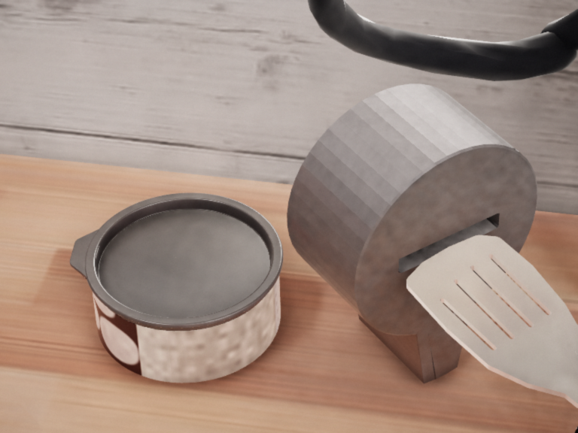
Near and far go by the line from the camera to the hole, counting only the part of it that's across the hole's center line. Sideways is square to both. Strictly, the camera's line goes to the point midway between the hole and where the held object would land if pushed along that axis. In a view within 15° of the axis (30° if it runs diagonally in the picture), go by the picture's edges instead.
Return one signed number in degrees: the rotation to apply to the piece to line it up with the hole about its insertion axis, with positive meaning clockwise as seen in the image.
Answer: 6

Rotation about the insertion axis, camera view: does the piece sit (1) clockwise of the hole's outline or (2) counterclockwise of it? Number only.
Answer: 2

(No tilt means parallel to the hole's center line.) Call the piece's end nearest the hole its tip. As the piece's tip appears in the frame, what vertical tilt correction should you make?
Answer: Tip tilted down

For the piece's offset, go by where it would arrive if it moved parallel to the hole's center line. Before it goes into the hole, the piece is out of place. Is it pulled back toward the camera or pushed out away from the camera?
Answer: Pulled back

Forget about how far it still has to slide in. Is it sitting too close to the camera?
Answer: Yes

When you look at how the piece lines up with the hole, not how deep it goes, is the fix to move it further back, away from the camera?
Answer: Yes

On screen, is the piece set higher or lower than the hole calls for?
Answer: lower

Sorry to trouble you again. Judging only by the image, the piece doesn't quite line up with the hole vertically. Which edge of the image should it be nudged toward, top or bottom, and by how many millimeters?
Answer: Top, 3.5 mm

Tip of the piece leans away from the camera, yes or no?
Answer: No

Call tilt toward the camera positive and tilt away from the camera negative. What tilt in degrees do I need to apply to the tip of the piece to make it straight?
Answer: -3°
